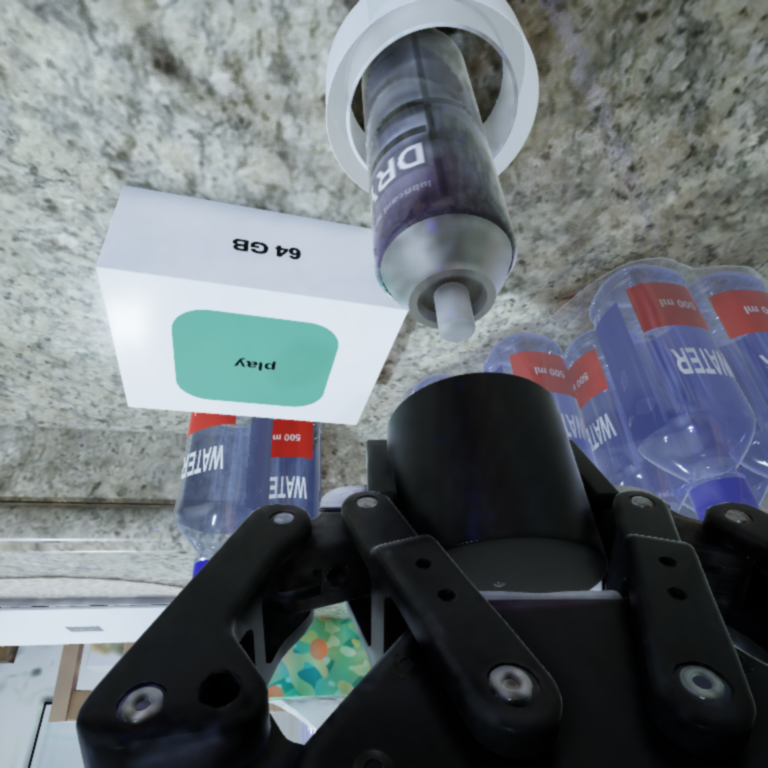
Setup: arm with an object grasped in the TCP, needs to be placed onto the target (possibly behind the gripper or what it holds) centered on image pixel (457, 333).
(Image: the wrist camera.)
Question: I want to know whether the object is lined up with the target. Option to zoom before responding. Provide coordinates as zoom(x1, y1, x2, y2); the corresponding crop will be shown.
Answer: zoom(290, 280, 600, 590)
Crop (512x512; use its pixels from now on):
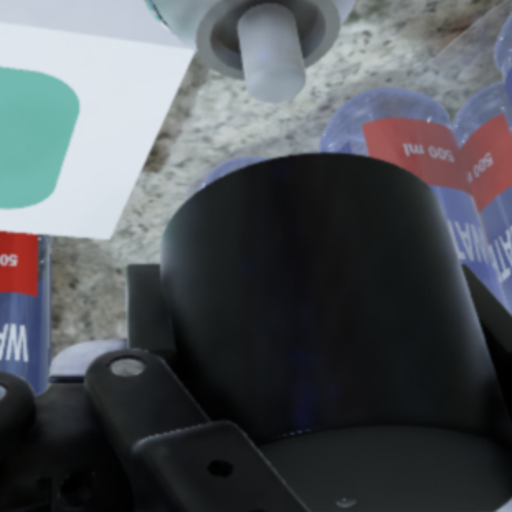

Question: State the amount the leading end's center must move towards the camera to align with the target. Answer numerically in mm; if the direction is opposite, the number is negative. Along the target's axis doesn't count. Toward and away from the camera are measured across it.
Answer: 4.9

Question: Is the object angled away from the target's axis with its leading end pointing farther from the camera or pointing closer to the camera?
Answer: farther
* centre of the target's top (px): (277, 87)
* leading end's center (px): (300, 247)
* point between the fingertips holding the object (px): (289, 301)
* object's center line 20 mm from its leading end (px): (317, 343)
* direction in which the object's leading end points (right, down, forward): [-0.04, -0.75, 0.66]
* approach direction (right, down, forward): [-0.06, -0.83, 0.55]

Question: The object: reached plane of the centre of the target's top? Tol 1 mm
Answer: no
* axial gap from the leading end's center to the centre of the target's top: 33.2 mm
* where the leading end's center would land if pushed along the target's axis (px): (275, 103)
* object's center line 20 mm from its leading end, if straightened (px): (318, 350)
